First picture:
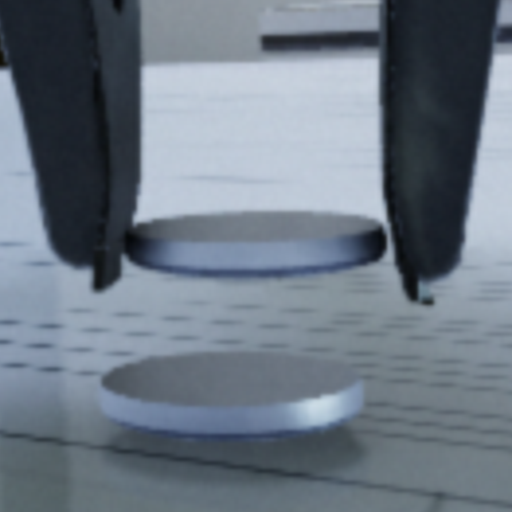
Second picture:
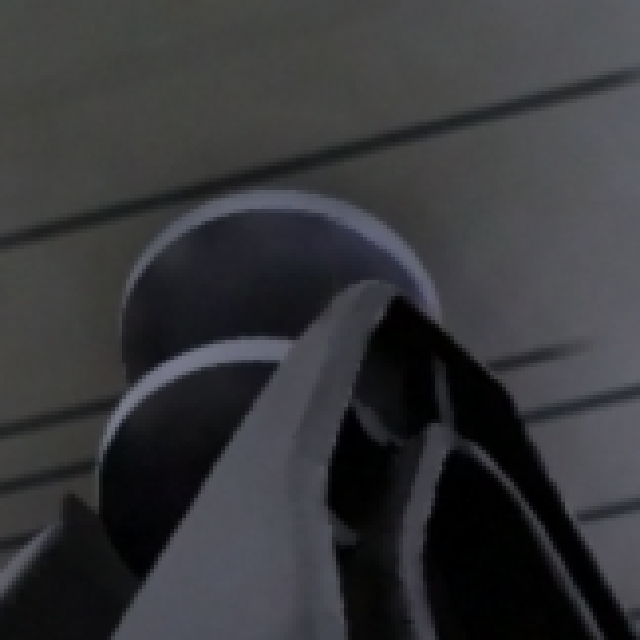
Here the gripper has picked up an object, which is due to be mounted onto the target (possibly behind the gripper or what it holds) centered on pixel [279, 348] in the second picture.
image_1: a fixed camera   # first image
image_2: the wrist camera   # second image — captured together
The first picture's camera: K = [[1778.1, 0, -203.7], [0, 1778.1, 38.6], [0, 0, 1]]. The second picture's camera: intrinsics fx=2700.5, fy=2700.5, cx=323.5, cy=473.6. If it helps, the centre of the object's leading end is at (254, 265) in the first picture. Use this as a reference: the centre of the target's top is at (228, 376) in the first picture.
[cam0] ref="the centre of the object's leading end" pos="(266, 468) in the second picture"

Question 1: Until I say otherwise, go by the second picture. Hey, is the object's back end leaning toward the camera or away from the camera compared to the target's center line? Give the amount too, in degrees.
0.9° away

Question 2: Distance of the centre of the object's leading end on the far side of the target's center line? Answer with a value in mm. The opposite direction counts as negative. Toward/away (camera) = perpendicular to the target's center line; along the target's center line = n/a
3.2

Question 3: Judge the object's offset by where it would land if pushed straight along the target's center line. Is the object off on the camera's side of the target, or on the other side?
the other side
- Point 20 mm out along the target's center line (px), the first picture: (212, 120)
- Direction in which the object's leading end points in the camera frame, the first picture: [0.05, 1.00, 0.01]
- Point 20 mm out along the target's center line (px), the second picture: (261, 543)
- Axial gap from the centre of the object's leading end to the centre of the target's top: 8.3 mm
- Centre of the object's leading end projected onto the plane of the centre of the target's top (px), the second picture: (273, 391)
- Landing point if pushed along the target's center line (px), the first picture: (260, 370)

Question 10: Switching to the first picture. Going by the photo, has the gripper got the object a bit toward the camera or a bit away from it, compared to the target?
A bit away from the camera, 1.9 mm.

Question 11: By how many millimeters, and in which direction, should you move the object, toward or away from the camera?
1.9 mm toward the camera
